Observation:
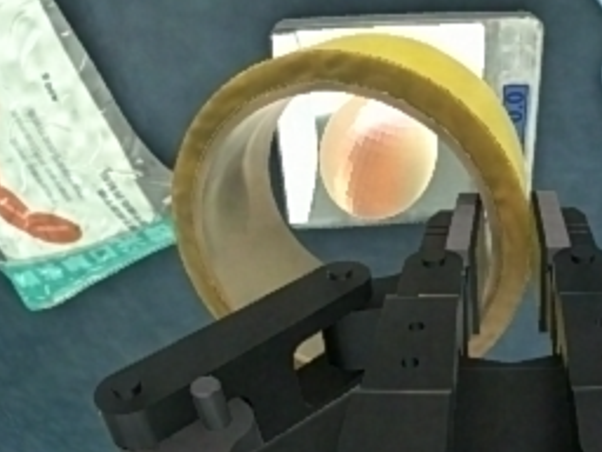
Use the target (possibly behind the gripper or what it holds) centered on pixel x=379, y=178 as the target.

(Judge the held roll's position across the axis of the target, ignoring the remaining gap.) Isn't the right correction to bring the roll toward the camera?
No
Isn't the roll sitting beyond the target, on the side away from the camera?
No
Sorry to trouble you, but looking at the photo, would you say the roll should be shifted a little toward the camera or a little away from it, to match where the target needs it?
away
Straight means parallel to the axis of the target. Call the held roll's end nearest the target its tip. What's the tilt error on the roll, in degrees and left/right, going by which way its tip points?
13° right
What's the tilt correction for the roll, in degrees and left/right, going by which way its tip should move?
13° left
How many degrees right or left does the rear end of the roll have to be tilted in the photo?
13° right.
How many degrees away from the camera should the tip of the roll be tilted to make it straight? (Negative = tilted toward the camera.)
-9°
